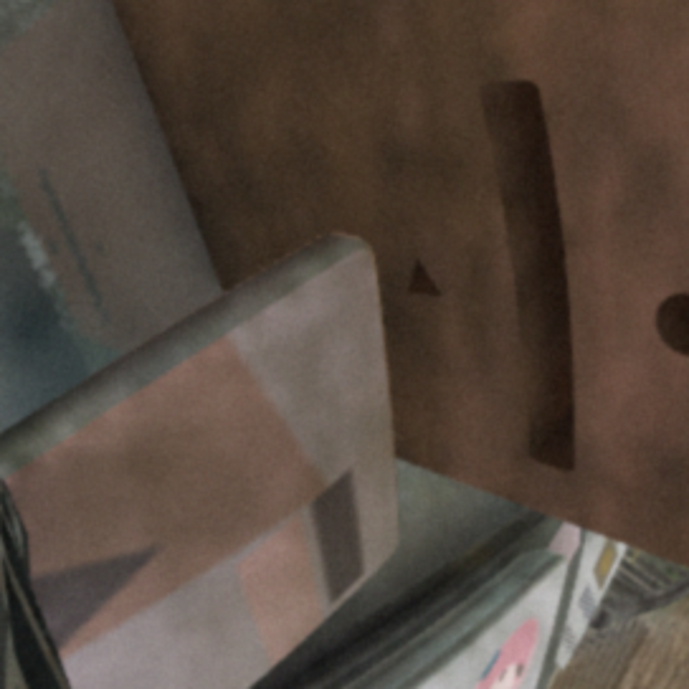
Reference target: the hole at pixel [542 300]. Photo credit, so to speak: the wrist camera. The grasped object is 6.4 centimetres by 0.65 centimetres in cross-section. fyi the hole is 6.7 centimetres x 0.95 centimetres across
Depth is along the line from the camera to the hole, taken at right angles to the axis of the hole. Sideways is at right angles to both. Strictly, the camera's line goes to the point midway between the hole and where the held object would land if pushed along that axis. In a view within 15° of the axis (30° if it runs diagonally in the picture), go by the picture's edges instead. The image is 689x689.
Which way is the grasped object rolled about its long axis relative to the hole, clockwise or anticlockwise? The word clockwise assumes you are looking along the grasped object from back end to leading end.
Clockwise
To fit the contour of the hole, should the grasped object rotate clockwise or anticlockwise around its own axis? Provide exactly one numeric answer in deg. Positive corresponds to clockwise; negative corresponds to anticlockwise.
-8
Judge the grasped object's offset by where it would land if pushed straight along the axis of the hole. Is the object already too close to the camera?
No
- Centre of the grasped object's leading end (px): [380, 411]
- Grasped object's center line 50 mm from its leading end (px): [127, 617]
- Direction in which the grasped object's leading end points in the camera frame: [0.76, -0.51, 0.40]
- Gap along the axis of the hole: 22 mm
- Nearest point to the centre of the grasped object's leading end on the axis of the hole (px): [469, 375]
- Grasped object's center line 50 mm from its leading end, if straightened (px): [128, 618]
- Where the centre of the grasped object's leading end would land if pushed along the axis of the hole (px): [455, 343]
